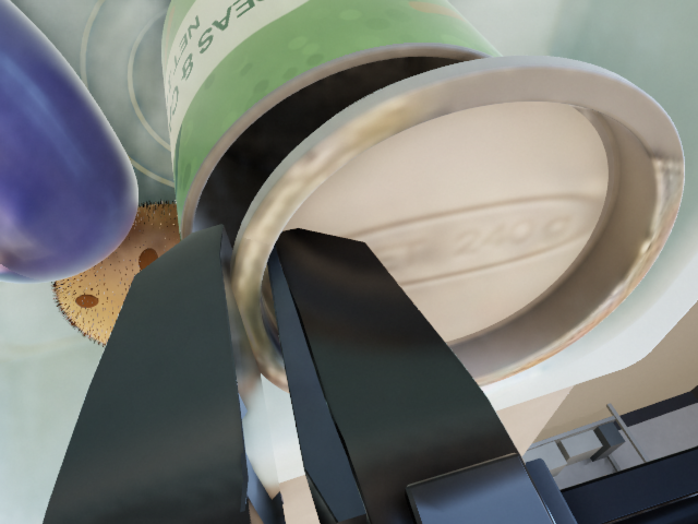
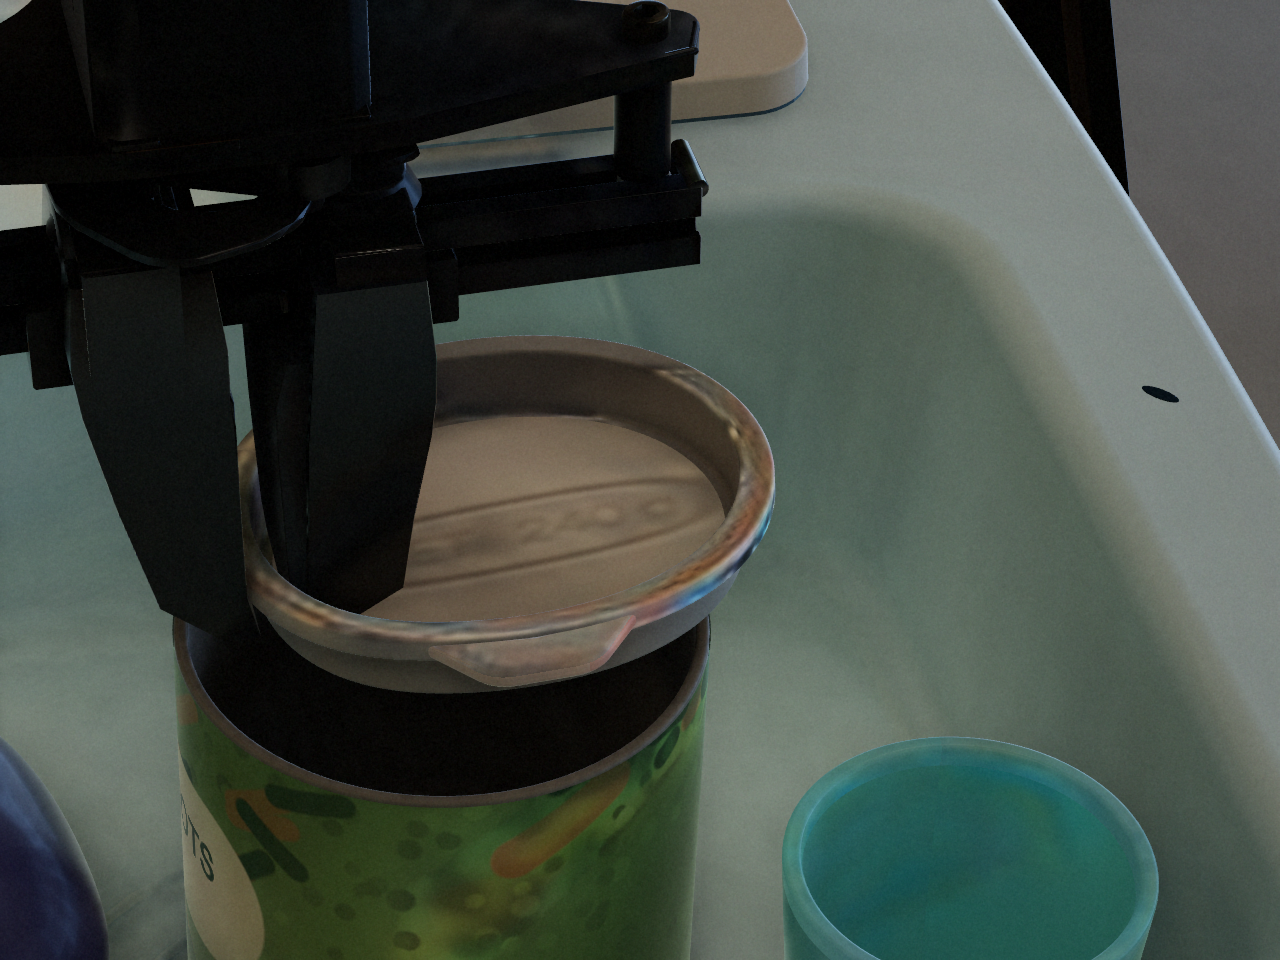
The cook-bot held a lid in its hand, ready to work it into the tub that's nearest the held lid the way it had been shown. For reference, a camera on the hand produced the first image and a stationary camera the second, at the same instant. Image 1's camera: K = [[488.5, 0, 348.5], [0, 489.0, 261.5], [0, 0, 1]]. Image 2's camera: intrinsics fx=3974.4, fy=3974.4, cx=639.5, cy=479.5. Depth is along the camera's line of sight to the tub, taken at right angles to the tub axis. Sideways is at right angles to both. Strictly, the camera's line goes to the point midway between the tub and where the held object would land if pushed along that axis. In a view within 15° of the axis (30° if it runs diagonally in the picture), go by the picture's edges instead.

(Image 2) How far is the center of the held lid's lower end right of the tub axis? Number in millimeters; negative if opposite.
6

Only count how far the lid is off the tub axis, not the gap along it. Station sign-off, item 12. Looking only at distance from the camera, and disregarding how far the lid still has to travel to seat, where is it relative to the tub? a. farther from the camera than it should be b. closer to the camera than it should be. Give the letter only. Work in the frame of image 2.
a

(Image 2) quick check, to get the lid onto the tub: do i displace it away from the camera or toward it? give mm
toward the camera, 3 mm

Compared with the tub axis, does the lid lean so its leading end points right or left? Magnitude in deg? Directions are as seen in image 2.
6.0° right

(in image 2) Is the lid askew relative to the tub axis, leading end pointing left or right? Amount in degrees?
6.0° right

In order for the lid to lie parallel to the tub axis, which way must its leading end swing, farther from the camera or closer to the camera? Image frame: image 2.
farther

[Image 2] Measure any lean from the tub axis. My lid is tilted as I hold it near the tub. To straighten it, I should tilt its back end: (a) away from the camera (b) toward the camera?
b

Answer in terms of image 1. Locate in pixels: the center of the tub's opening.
(377,228)

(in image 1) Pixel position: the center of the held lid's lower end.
(437,243)

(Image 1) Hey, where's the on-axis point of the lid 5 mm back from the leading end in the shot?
(448,265)

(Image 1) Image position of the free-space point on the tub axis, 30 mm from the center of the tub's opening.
(454,389)

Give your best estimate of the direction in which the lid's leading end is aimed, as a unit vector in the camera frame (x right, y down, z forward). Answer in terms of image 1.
[-0.21, -0.68, 0.70]

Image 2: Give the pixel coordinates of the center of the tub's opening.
(442,621)

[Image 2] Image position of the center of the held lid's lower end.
(500,552)

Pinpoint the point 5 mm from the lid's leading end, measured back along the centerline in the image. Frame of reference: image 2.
(497,517)

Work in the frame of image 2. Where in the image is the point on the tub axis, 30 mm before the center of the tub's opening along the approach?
(447,416)

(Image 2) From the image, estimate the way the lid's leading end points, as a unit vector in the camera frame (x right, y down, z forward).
[0.06, 0.83, 0.56]

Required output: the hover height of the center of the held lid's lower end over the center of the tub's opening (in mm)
8

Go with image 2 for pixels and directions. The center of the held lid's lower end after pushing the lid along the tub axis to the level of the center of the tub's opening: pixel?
(499,603)

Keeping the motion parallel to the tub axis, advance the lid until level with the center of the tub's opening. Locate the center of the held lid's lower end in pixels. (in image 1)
(418,210)

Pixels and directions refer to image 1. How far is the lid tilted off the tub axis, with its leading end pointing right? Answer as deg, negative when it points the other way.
2.2

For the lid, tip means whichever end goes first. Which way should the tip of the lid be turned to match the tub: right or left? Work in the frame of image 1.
Left
